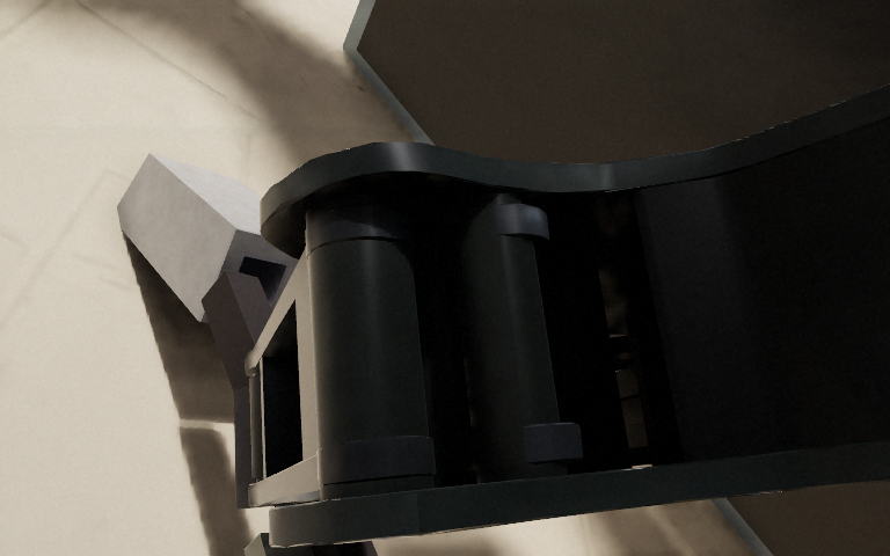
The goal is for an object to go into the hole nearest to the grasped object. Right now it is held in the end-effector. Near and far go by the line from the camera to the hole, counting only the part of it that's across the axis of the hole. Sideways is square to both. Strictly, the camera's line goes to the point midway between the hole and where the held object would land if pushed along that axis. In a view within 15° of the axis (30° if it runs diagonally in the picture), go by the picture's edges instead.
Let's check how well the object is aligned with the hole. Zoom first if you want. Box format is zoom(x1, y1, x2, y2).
zoom(100, 170, 350, 420)
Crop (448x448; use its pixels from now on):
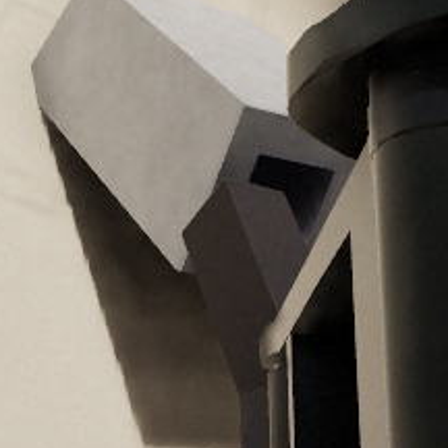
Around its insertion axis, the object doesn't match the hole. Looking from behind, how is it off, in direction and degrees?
Clockwise by 4°
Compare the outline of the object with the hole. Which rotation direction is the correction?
Counterclockwise
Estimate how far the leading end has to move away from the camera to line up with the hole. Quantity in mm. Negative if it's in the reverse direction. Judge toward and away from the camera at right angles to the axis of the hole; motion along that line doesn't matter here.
5.6
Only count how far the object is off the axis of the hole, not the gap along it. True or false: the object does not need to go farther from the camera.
False
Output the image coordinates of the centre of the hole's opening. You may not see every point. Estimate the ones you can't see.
(281, 204)
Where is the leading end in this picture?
(232, 211)
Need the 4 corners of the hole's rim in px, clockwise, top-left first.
(259, 153), (335, 170), (303, 252), (226, 239)
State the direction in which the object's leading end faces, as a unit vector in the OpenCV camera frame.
[-0.43, -0.70, 0.57]
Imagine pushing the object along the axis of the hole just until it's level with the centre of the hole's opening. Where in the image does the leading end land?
(222, 201)
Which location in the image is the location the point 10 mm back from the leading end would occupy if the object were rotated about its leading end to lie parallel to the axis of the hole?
(271, 250)
